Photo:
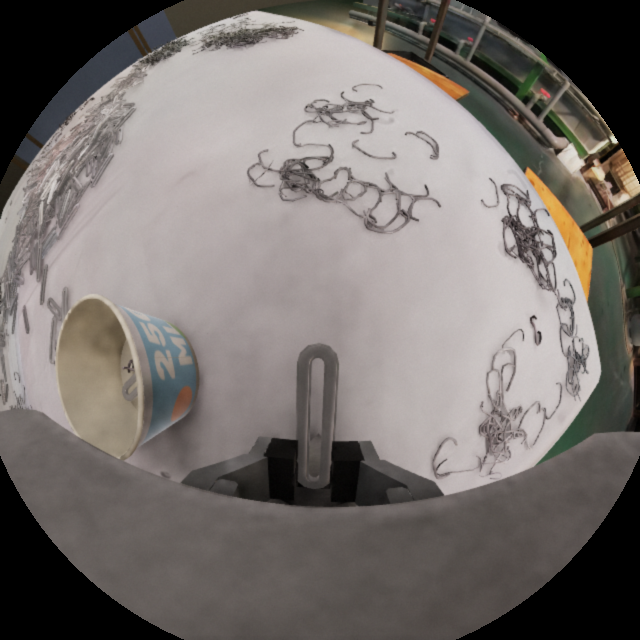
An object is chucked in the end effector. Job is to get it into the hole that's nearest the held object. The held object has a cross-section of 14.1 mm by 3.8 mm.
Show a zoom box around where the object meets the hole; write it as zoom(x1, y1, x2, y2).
zoom(220, 350, 400, 530)
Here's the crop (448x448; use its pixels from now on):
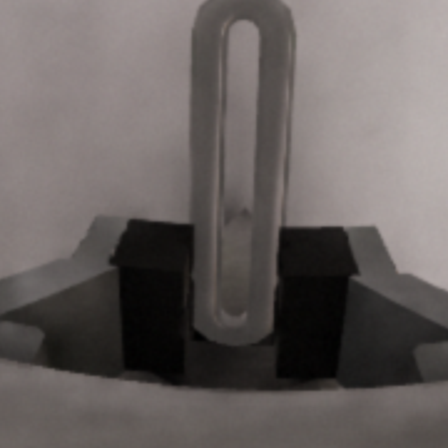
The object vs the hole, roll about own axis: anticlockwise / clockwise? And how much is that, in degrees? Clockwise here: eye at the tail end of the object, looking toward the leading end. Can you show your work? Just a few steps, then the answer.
Across its leading end, its midline runs from [207, 340] to [258, 343]
Matched to the hole, that would run from [207, 340] to [258, 343]
So it's rolled about 0°
Answer: 0 degrees
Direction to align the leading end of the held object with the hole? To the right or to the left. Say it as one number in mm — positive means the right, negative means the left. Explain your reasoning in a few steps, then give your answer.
Leading end at [232, 342], hole at [232, 335]
Gap along the axis ≈ 0.4 mm
Pushed straight in, it lands at [232, 343]
Its miss has a component of 1.1 px to the right
Scale that way ≈ 6.08 px/mm
Offset = 1.1 / 6.08 = 0.2 mm
Answer: -0.2
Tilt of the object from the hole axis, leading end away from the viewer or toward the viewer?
away
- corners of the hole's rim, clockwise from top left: [187, 323], [278, 329], [279, 345], [183, 340]
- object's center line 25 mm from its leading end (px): [237, 217]
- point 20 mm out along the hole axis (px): [236, 233]
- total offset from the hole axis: 2.7 mm
